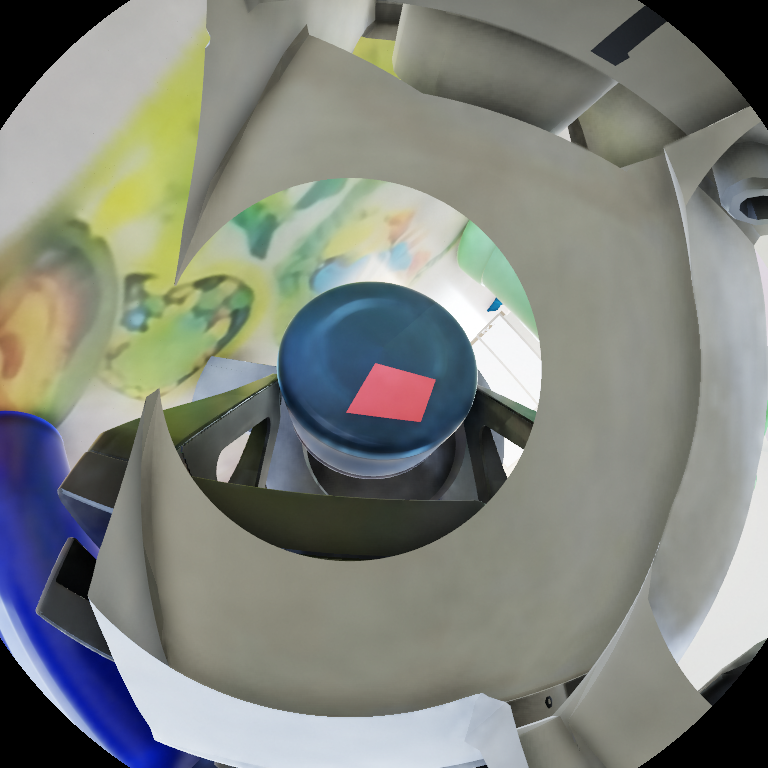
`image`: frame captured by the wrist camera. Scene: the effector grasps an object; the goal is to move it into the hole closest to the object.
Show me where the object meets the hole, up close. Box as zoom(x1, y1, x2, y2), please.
zoom(220, 220, 590, 590)
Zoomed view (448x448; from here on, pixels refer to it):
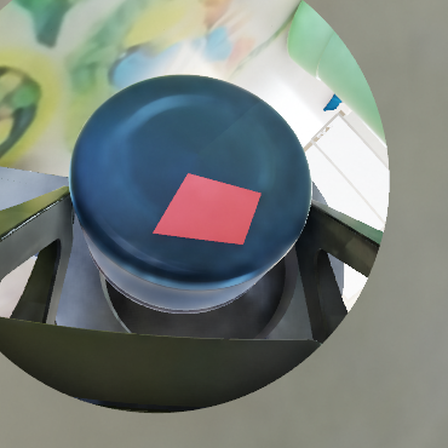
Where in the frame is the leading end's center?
(181, 217)
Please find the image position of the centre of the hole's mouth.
(200, 259)
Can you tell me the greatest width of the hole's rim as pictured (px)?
199
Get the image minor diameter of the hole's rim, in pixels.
194
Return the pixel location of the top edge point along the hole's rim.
(200, 166)
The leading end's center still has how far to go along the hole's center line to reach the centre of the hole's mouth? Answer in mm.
Can't tell exactly from nearly end-on: probably 2 to 18 mm. A look from the side would settle it.
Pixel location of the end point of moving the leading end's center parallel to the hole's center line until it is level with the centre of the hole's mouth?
(180, 222)
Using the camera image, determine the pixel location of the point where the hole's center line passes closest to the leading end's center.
(202, 255)
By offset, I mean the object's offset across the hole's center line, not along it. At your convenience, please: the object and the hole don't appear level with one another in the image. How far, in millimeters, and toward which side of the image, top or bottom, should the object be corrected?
Toward the bottom, 14.0 mm
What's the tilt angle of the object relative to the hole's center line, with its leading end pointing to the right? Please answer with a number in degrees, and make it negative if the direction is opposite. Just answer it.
-3
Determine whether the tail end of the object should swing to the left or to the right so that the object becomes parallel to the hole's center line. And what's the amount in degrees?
3 deg left
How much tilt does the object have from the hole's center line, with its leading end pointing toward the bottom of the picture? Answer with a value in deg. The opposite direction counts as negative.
8
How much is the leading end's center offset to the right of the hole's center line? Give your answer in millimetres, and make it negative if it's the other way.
-7.7
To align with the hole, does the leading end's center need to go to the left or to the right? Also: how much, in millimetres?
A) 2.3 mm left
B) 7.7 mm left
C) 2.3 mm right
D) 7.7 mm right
D
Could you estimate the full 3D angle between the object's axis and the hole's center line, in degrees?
9
